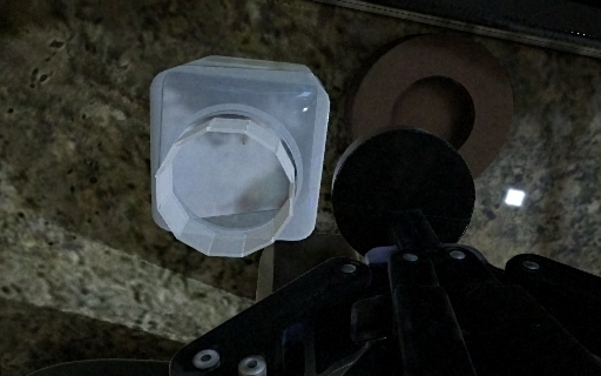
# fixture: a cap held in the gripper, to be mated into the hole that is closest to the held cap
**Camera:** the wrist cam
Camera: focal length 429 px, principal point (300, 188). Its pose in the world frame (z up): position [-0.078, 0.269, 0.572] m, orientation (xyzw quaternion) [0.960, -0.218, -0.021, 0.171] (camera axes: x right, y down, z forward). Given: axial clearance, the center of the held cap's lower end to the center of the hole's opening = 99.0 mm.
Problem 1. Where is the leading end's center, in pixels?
(395, 188)
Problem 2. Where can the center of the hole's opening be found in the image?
(432, 120)
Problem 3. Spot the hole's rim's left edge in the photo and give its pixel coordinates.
(388, 120)
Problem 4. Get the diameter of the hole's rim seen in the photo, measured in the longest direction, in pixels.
91
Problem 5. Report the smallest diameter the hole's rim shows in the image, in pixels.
81
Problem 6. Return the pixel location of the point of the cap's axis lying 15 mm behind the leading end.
(400, 197)
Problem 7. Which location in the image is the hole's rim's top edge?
(436, 75)
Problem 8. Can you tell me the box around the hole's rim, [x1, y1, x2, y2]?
[389, 75, 474, 161]
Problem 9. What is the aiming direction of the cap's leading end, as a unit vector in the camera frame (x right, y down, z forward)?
[0.08, -0.23, 0.97]
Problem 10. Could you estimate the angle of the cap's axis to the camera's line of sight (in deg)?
16
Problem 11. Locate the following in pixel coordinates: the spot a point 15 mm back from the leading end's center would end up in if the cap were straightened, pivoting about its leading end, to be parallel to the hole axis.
(404, 201)
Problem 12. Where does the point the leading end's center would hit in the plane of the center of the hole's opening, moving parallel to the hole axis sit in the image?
(358, 137)
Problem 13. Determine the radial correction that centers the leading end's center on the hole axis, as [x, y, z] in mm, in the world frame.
[47.3, -10.6, 0.0]
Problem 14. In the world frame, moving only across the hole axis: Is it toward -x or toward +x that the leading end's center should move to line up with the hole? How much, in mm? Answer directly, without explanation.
47.3 mm +x
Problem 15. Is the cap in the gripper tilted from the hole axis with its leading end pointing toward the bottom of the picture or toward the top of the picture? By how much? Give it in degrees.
6° down
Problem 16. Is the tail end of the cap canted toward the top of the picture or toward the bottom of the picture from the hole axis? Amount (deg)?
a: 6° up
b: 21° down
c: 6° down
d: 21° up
a
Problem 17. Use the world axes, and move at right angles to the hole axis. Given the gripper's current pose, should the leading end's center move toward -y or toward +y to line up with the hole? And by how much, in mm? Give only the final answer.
10.6 mm -y
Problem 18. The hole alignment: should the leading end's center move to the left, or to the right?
Right
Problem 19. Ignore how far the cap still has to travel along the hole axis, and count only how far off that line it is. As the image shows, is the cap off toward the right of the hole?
No
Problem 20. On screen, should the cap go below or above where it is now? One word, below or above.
above
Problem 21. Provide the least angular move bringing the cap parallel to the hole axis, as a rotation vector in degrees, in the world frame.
[9, 3, 0]
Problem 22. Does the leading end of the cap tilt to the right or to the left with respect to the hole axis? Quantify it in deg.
6° right
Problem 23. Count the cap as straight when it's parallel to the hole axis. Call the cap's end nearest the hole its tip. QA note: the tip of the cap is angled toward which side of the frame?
Right
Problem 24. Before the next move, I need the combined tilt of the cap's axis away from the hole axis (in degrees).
9
